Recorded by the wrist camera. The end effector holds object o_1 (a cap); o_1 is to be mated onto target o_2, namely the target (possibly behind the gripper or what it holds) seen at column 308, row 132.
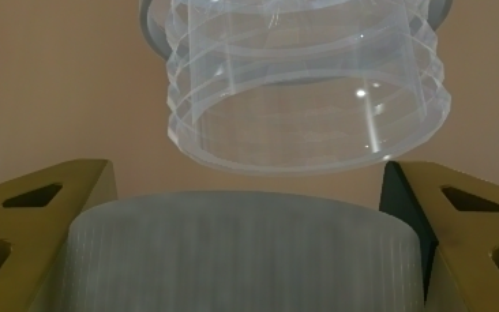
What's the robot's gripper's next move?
Swing the cap's back end 5.2° right, pivoting on its leading end. Move the cap 8 mm right and 5 mm toward the camera. Then guide it straight on.
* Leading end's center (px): (242, 240)
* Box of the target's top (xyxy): [167, 68, 452, 178]
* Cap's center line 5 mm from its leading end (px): (241, 292)
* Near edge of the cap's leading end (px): (229, 189)
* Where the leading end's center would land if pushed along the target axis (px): (237, 155)
